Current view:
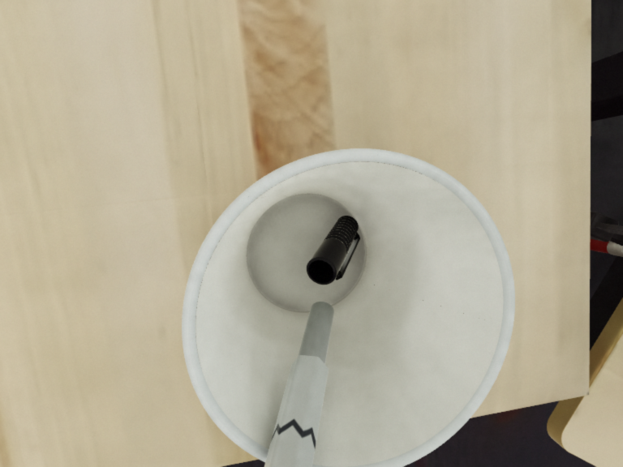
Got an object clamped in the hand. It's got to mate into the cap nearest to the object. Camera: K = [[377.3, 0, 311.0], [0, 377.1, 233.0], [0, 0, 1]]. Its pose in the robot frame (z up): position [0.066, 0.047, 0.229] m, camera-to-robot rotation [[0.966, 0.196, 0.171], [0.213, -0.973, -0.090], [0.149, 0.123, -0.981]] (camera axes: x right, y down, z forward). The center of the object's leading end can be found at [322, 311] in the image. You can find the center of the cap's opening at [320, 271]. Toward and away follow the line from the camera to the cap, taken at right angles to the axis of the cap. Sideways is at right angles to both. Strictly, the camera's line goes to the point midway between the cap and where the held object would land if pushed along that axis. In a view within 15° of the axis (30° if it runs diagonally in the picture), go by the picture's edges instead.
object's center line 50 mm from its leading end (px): [294, 438]
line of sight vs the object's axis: 41.3 deg
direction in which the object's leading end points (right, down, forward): [0.17, -0.48, 0.86]
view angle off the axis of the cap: 35.1 deg
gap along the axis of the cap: 12.5 mm
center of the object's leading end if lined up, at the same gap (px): [311, 288]
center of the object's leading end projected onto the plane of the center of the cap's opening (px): [331, 292]
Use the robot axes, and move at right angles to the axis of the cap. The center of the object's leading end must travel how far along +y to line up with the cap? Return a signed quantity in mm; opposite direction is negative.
7.7
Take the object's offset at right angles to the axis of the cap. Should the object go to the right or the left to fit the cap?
It should go to the left.
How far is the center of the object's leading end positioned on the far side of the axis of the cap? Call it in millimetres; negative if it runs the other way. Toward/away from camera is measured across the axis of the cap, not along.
6.6
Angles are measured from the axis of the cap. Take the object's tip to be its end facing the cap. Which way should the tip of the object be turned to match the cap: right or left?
Right
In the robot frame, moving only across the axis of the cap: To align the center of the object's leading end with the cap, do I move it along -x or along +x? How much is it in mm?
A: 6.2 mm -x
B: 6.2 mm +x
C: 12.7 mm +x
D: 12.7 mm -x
A
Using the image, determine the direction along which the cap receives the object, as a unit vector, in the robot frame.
[0.36, 0.39, -0.85]
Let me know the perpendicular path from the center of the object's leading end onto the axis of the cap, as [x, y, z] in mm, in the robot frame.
[-6.2, 7.7, 0.9]
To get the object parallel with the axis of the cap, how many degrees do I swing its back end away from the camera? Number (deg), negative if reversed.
0.0
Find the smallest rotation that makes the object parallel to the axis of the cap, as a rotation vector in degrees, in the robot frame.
[-1, -8, -4]
